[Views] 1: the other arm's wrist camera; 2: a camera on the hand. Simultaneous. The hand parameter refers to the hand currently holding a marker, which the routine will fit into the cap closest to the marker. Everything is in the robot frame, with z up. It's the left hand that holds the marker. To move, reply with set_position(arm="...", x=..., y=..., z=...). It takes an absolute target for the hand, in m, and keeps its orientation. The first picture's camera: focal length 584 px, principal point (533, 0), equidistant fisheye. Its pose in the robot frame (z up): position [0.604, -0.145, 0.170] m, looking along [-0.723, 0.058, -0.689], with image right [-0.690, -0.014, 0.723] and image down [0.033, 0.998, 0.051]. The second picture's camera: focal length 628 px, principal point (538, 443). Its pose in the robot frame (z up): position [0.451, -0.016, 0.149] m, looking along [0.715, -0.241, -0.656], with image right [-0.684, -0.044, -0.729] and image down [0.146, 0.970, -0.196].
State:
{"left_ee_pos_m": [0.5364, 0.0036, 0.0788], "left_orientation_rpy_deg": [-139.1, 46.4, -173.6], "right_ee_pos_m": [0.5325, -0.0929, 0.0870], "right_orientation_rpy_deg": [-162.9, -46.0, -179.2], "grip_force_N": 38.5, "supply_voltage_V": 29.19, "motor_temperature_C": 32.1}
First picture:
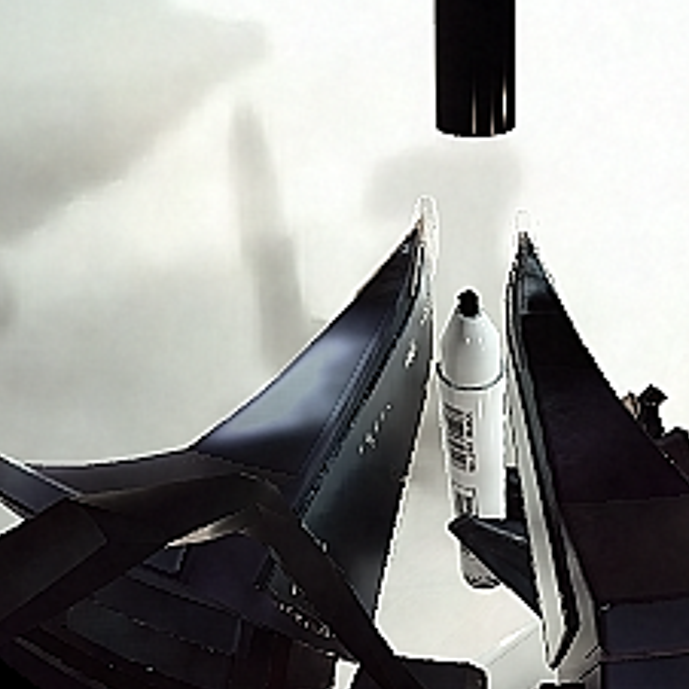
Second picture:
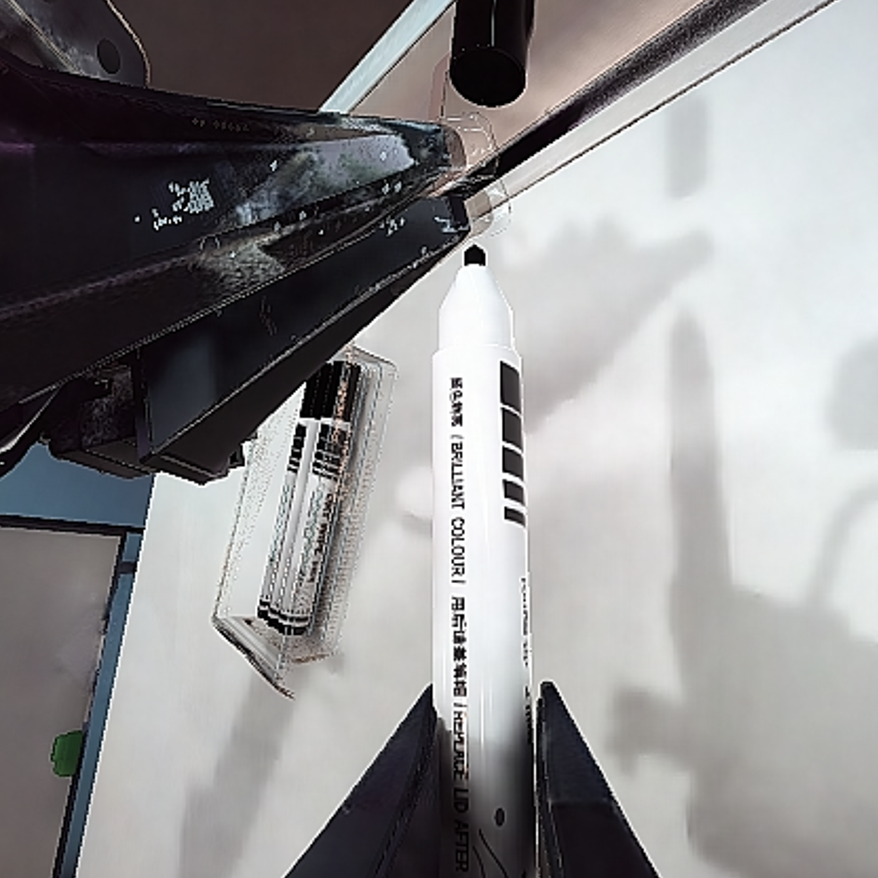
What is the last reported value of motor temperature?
32.1 C
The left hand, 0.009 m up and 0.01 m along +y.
set_position(arm="left", x=0.5364, y=0.0136, z=0.0878)
